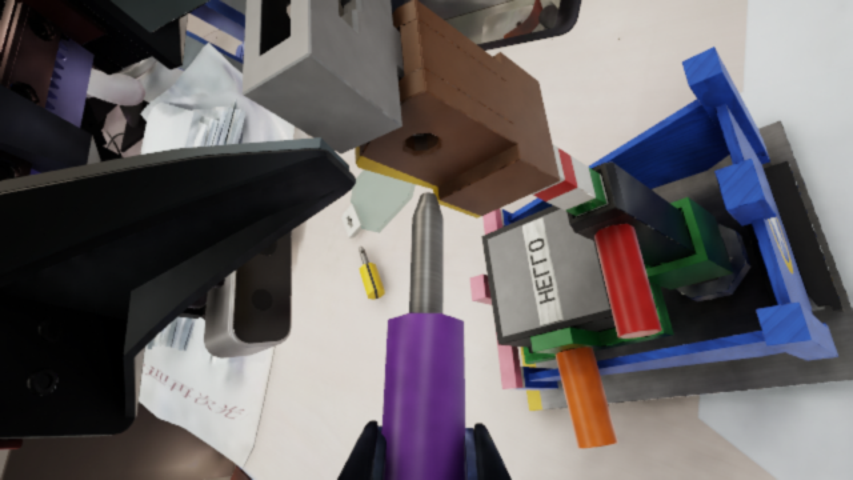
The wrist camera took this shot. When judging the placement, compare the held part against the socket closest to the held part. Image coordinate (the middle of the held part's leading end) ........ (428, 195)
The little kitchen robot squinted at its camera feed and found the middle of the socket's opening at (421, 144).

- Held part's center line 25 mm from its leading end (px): (426, 300)
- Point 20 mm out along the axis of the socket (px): (430, 224)
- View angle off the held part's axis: 59°
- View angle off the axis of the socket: 58°
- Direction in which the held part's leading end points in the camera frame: [0.02, -0.90, 0.44]

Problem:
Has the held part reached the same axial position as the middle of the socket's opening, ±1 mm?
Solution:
No
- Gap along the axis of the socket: 11.1 mm
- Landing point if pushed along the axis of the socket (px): (423, 153)
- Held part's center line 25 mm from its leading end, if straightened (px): (440, 302)

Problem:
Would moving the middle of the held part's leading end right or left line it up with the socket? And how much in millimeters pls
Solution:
0.2 mm left

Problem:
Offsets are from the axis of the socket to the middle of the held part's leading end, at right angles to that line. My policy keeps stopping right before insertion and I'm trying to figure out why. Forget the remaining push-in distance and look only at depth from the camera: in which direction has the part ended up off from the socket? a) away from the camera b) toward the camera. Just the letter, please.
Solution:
a

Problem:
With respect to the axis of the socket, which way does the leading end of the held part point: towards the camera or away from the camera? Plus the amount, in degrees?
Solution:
4° away

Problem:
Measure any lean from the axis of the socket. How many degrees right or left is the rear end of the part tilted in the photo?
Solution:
6° left.

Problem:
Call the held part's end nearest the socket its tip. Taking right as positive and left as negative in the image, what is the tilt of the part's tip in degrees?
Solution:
6°
